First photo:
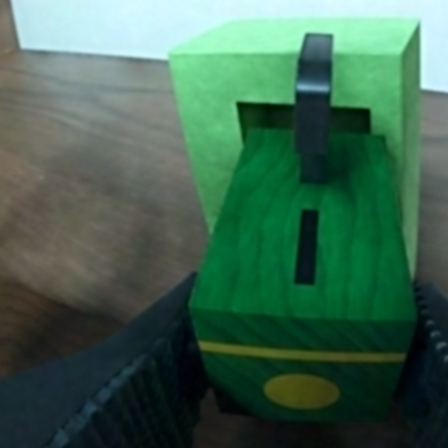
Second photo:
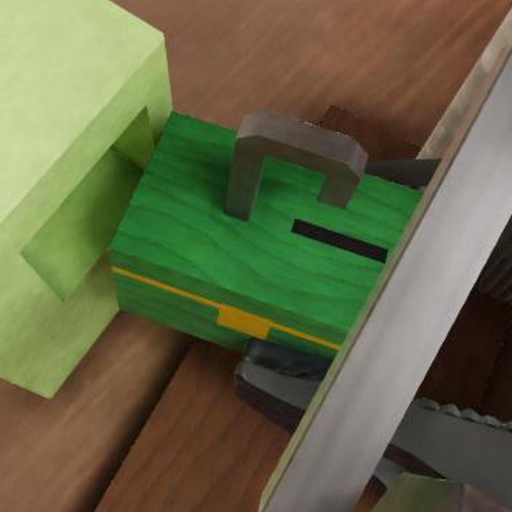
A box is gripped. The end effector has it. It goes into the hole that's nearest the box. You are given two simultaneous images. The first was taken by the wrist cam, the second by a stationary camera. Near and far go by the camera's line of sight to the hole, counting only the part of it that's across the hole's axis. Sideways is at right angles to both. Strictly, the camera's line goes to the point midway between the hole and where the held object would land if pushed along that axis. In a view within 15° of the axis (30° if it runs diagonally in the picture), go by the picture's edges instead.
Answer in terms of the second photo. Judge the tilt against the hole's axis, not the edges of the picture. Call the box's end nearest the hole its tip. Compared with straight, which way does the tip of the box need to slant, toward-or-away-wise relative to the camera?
Away from the camera
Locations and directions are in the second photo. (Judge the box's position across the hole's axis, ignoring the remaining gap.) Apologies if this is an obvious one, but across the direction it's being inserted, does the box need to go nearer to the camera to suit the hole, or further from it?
nearer
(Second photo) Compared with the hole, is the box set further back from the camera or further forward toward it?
Further back
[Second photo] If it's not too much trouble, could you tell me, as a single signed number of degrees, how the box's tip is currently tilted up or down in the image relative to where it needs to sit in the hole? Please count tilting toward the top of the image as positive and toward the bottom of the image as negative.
-15°
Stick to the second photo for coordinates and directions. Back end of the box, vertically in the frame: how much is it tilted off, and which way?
15°, up
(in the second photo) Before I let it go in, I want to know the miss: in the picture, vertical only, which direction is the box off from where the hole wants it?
Up
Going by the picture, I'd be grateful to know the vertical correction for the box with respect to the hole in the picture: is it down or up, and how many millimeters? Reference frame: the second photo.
Down, 4.5 mm
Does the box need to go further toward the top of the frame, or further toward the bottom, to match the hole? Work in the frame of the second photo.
Further toward the bottom
